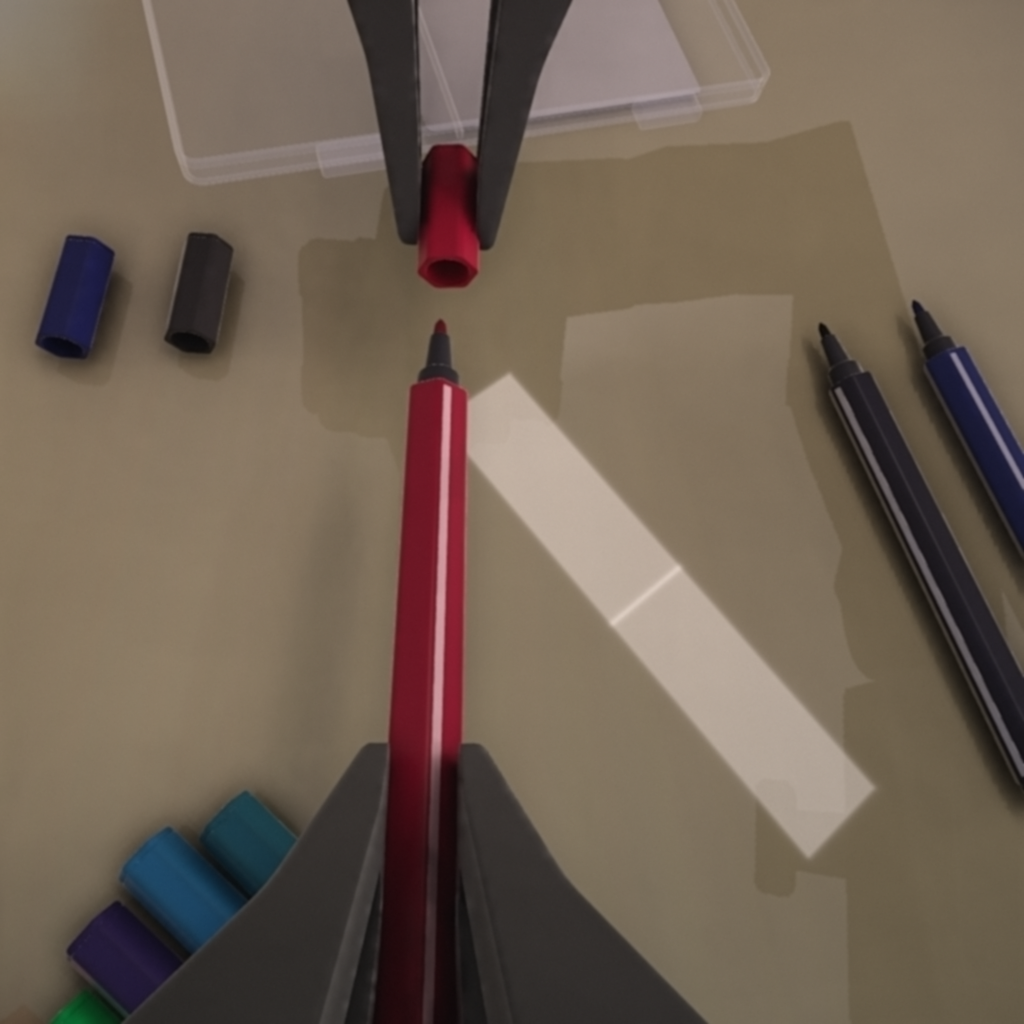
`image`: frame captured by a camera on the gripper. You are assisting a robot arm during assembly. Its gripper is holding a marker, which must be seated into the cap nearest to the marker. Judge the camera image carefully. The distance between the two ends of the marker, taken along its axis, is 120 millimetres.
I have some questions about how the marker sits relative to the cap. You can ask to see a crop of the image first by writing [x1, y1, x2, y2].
[310, 170, 640, 500]
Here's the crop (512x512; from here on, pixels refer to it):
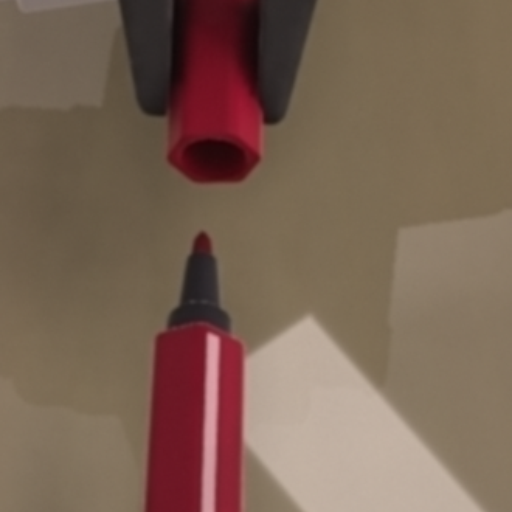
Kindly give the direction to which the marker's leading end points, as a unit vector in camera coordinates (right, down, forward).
[-0.02, -0.87, 0.49]
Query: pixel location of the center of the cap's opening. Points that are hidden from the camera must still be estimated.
(213,160)
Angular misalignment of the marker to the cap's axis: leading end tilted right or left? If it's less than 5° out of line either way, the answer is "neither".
neither
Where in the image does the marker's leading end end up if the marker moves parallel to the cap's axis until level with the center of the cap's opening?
(205,146)
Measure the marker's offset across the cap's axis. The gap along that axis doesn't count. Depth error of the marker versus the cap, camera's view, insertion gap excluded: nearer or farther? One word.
nearer
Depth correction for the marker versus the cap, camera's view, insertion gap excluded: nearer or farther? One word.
farther
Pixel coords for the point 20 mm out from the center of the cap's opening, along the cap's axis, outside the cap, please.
(210,306)
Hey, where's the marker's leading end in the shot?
(202,231)
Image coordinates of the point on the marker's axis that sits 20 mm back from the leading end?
(197,370)
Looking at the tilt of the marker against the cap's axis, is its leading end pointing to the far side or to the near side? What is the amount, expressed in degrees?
10° to the far side
